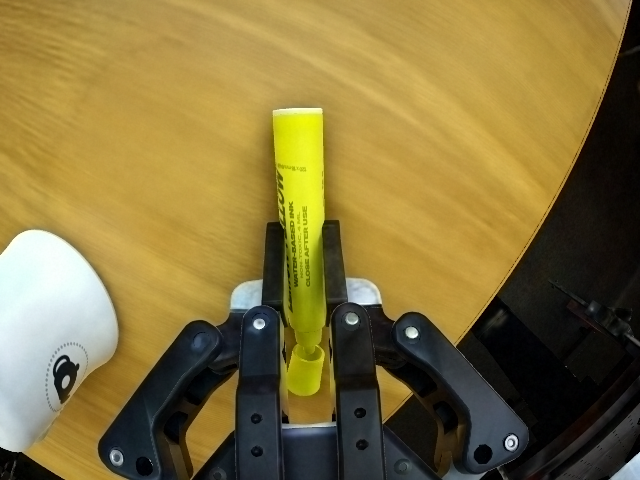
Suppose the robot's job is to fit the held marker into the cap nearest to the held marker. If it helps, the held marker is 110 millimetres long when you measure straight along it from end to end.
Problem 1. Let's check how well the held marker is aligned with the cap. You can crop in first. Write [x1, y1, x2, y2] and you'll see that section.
[250, 300, 350, 400]
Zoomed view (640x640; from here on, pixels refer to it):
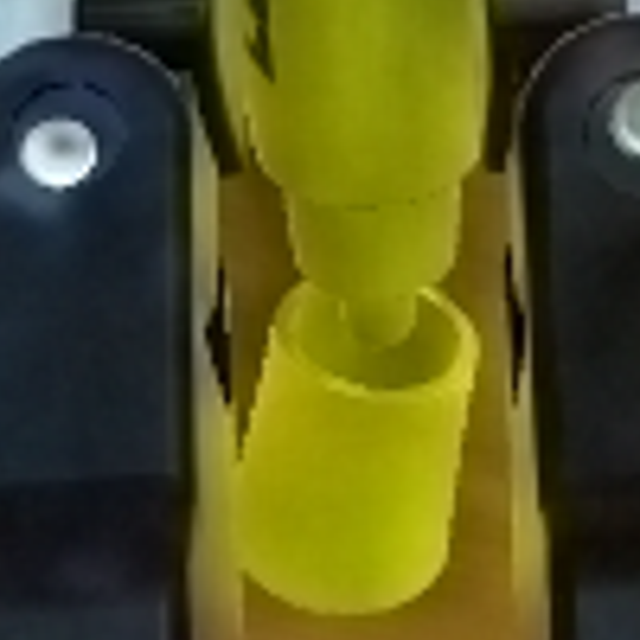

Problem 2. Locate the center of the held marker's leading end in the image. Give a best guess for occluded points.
(381, 344)

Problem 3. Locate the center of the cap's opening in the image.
(376, 333)

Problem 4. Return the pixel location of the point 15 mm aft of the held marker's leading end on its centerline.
(371, 188)

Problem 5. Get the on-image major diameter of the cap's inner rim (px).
171 px

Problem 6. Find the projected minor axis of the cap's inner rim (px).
106 px

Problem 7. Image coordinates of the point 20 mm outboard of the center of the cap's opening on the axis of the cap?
(419, 124)

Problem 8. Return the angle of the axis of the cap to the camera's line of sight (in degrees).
51°

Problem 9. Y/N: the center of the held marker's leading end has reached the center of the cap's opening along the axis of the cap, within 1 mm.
Yes

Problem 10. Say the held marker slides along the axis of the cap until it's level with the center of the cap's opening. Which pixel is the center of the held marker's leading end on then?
(380, 348)

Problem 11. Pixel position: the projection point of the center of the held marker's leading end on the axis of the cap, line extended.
(377, 329)

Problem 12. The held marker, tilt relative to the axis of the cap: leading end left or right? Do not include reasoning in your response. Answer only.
Right

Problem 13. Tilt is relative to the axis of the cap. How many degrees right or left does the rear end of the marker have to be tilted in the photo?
11° right.

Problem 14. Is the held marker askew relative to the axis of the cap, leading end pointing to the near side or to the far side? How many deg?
Far side, 2°

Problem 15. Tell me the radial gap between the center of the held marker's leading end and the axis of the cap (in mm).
1.8 mm
